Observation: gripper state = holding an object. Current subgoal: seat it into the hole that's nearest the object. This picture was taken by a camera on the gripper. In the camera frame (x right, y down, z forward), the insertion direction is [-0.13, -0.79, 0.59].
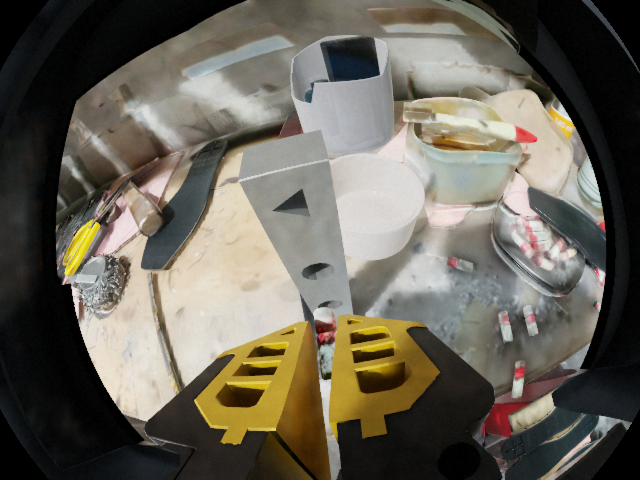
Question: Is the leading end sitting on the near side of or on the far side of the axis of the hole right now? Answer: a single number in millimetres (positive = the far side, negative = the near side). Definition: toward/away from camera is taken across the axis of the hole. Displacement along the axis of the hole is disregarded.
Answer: 4
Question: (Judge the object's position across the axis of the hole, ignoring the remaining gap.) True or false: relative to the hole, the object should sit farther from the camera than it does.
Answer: False
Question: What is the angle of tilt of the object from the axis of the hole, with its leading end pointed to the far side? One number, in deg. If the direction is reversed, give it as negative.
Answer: -5
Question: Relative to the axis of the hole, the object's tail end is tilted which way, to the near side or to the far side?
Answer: far side
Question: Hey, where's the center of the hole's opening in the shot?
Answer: (318, 271)
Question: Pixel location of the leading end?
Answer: (323, 309)
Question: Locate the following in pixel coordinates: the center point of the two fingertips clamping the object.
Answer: (325, 326)
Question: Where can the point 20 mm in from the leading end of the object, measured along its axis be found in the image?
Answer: (330, 358)
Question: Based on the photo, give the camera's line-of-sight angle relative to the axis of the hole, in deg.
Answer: 61 degrees
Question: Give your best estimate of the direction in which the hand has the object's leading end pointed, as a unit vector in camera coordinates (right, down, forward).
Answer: [-0.12, -0.85, 0.52]
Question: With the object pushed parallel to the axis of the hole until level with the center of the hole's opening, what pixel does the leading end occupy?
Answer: (318, 276)
